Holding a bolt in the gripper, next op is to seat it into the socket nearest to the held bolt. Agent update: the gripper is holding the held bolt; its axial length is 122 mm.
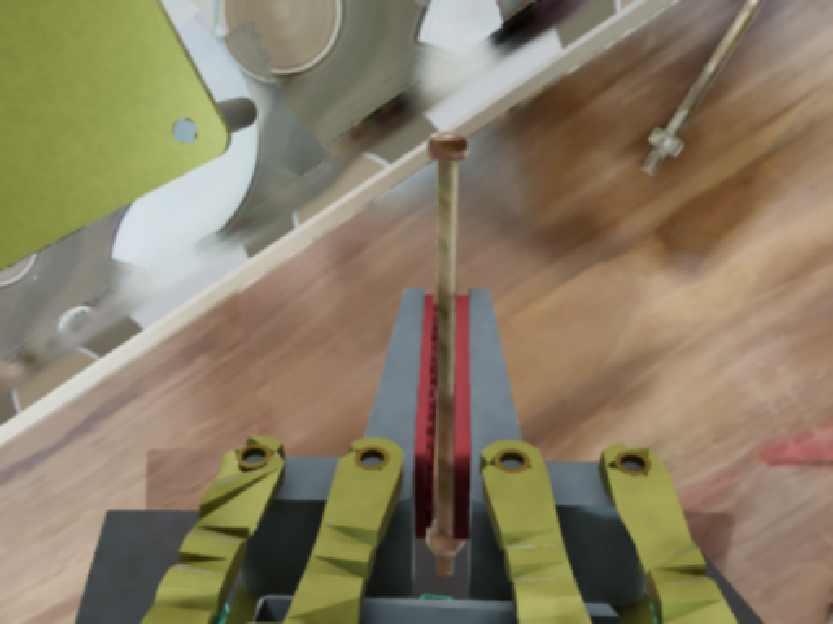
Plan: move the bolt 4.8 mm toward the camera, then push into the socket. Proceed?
No. That move goes the wrong way. Tilt the bolt's back end 6 degrees right and 12 degrees away from the camera, pivoting on its leading end. Move the bolt 4.8 mm away from the camera. Then push it straight in.
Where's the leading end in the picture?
(444, 571)
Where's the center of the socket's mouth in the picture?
(437, 610)
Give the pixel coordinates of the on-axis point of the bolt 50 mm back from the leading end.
(445, 419)
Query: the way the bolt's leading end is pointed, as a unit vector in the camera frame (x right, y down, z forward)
[0.01, 0.88, 0.47]
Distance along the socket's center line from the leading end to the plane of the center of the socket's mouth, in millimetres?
15.5 mm
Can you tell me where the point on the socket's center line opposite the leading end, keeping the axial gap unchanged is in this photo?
(444, 562)
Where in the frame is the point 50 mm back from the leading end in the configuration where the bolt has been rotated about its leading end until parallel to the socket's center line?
(468, 401)
